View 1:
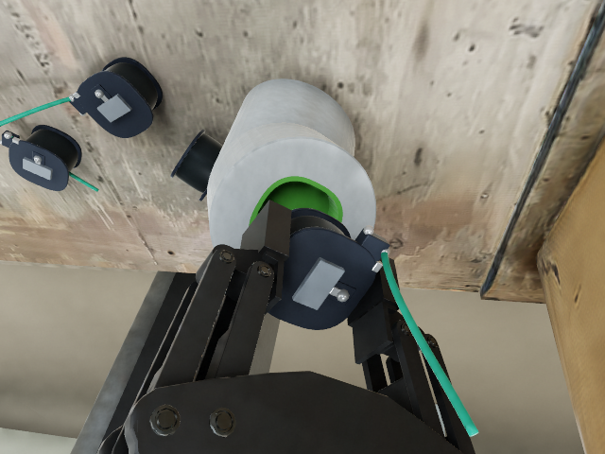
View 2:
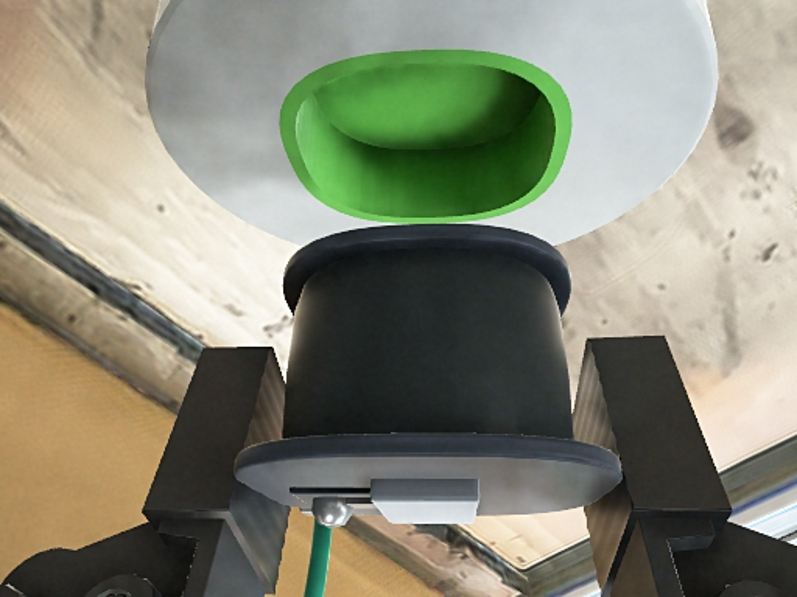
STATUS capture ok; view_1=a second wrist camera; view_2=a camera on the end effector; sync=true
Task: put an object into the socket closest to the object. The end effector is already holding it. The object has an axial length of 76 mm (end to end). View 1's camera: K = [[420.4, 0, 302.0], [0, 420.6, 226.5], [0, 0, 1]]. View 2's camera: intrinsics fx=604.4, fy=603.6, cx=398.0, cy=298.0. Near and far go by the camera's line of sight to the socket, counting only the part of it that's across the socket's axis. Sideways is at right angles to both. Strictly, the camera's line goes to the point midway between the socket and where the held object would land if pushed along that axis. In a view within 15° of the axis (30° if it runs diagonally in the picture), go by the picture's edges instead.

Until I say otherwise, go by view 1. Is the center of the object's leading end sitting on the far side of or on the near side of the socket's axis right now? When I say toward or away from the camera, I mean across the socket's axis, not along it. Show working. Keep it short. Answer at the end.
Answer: View 1: leading end at [305, 249], socket at [296, 222]
View 2: leading end at [426, 298], socket at [425, 155]
Let g be the gap along the axis, d the offset away from view 1's camera, and s the offset to the right in view 1
s ≈ -2.2 mm
In view 1 it looks 9.9 mm out along the axis: 0.43 g + 0.9 d + 0.01 s = 9.9
In view 2 it looks 15.9 mm out along the axis: 0.81 g - 0.28 d + 0.51 s = 15.9
Solving: g = 21.3 mm, d = 0.8 mm
Answer: Far side
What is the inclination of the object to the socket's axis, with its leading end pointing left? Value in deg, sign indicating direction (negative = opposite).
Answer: -4
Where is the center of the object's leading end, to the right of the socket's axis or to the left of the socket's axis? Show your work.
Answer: Leading end at [305, 249], socket at [296, 222]
Gap along the axis ≈ 21.2 mm
Pushed straight in, it lands at [292, 227]
Its miss has a component of 5.5 px left
Scale that way ≈ 2.47 px/mm
Offset = 5.5 / 2.47 = 2.2 mm
Answer: Left
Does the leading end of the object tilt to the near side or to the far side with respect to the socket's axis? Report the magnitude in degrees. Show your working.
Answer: Leading end at [305, 249]
50 mm back along its center line: [341, 345]
If it were straight, that would be at [351, 334]
The difference has a component of 4.6 px to the far side
At about 3.03 px/mm, that's 4.6 / 3.03 = 1.5 mm
Its rear end leans asin(1.5 / 50) = 2° that way, so its leading end points to the near side
Answer: 2° to the near side
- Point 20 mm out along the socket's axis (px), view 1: [308, 243]
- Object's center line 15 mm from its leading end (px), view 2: [426, 427]
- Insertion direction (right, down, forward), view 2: [0.02, -0.93, 0.38]
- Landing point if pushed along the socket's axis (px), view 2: [427, 144]
